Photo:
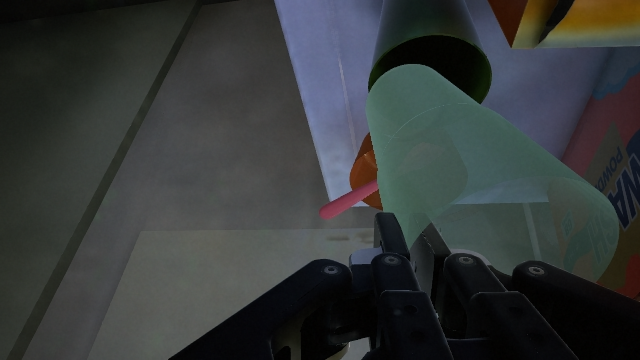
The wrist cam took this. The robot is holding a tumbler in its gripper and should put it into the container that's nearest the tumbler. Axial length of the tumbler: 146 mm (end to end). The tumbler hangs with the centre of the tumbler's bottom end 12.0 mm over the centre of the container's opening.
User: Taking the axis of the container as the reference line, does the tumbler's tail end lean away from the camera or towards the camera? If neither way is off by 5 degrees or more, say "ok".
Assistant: Towards
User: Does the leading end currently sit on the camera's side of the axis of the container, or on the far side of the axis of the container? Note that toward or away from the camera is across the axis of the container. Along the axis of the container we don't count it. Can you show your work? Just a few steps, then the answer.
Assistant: Leading end at (405, 103), container at (428, 86)
Gap along the axis ≈ 12.0 mm
Pushed straight in, it lands at (405, 91)
Its miss has a component of 2.5 px away from the camera
Scale that way ≈ 1.19 px/mm
Offset = 2.5 / 1.19 = 2.1 mm
So: Far side
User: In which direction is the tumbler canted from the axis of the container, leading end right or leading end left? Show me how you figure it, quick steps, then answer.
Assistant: Leading end at (405, 103)
50 mm back along its center line: (428, 140)
If it were straight, that would be at (407, 162)
The difference has a component of 22.6 px right
At about 1.84 px/mm, that's 22.6 / 1.84 = 12.3 mm
Its tail end leans asin(12.3 / 50) = 14° that way, so its leading end points left
So: Left
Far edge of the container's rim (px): (429, 127)
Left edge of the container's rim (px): (370, 92)
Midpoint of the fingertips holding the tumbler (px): (399, 235)
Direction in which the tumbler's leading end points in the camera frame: [-0.08, -0.55, 0.83]
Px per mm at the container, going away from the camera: 1.2
